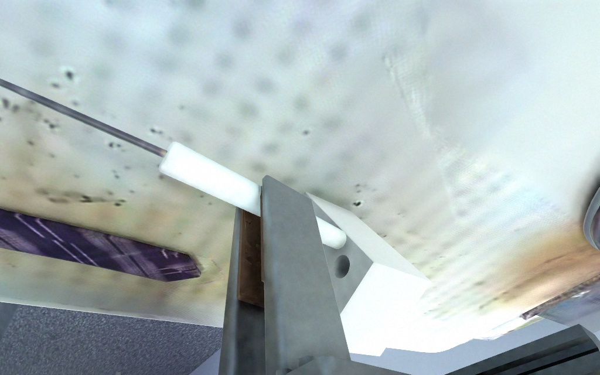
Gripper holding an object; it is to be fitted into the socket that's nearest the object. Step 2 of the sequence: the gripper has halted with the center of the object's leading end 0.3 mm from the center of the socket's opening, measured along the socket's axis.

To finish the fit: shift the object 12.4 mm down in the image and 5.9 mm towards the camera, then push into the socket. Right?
No. Tilt the object's tail end 4° down in the image, pivoting on its leading end. Then make that move, and push it straight in.

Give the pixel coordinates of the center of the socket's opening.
(341, 266)

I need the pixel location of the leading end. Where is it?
(340, 240)

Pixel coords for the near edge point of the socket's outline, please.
(349, 269)

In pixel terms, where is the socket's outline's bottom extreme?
(337, 278)

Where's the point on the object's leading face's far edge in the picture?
(334, 238)

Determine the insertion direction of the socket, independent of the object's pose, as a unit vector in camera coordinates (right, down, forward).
[0.79, 0.35, 0.50]

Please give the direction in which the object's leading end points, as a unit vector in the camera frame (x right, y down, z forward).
[0.76, 0.42, 0.50]

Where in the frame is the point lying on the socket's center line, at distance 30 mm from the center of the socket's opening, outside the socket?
(294, 251)

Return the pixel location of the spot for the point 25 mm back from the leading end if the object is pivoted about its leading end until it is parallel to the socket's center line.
(303, 227)

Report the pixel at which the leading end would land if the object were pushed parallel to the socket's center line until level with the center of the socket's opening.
(341, 240)

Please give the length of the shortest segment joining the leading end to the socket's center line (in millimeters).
13.8
